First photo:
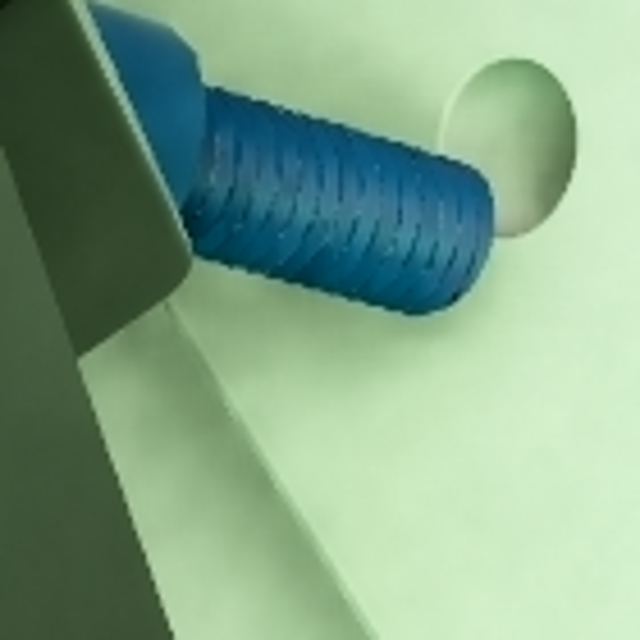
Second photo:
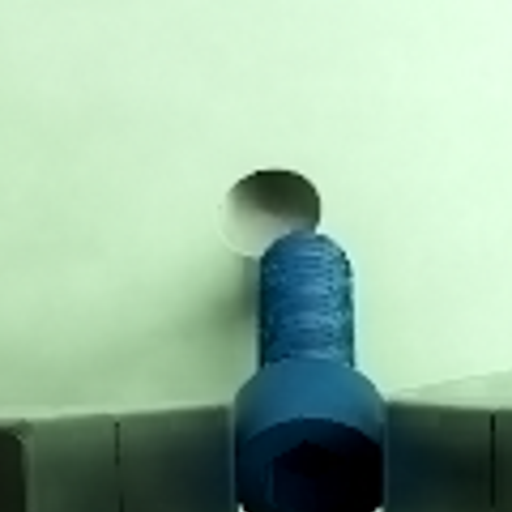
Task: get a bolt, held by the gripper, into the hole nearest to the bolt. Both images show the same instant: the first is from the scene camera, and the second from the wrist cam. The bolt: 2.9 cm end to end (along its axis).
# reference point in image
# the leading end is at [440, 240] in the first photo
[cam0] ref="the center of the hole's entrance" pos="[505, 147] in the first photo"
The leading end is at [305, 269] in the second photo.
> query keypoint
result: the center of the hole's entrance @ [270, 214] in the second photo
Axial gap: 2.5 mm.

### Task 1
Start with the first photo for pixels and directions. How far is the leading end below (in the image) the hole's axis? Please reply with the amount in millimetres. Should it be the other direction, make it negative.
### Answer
5.1

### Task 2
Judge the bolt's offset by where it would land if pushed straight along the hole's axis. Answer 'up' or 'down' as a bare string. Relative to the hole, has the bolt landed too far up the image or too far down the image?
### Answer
down

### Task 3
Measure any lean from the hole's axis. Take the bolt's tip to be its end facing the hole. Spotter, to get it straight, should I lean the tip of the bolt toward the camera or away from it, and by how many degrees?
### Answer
Away from the camera, 8°

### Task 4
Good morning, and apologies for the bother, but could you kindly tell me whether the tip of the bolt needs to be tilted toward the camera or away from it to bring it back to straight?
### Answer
Away

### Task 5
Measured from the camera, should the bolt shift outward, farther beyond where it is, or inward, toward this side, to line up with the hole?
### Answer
Inward

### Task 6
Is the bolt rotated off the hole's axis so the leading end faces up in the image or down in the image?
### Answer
Down
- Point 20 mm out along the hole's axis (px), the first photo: [231, 103]
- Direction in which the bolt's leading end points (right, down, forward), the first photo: [0.70, 0.23, 0.67]
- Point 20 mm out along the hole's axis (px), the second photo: [313, 347]
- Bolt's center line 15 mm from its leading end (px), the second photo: [308, 373]
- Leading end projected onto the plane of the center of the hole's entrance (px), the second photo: [300, 253]
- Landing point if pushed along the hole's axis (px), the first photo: [473, 244]
